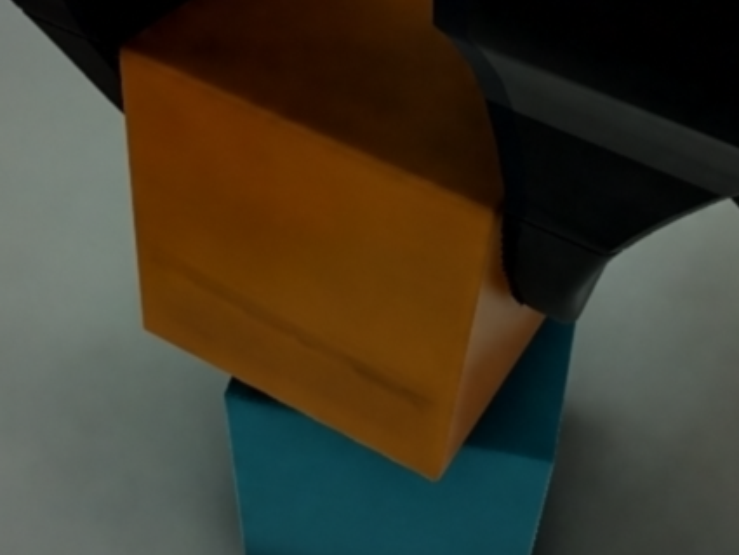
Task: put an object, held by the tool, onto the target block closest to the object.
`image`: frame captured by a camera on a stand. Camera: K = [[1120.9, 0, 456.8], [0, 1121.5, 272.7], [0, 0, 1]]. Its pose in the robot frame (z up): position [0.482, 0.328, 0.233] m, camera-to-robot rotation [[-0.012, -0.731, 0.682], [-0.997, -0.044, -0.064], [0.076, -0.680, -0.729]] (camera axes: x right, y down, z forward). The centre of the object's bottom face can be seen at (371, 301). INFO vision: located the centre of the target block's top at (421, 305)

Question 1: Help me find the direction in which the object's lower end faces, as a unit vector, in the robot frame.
[-0.04, 0.06, -1.00]
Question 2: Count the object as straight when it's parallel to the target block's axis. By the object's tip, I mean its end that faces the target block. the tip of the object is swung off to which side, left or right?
left
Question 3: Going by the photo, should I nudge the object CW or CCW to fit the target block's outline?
Nudge it 17° CCW.
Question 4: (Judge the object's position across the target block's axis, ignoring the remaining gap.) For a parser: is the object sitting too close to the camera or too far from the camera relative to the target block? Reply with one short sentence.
It is too close to the camera.
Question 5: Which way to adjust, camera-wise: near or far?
Far.
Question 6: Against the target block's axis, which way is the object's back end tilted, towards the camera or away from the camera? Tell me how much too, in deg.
3 degrees away
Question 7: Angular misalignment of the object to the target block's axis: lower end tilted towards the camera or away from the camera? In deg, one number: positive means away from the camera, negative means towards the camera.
-3
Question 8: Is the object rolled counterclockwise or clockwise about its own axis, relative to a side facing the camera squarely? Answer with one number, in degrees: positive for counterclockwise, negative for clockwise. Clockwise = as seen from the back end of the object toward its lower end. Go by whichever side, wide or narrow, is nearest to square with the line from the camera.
-25
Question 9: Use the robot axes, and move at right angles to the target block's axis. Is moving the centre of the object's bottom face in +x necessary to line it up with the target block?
Yes
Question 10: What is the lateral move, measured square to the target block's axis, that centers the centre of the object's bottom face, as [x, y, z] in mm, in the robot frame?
[2.3, -6.6, 0.0]
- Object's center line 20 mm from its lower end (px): (386, 180)
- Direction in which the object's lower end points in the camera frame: [-0.14, 0.71, 0.69]
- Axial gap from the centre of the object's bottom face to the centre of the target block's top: 3 mm
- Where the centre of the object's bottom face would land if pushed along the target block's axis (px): (370, 317)
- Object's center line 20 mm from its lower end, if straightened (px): (374, 184)
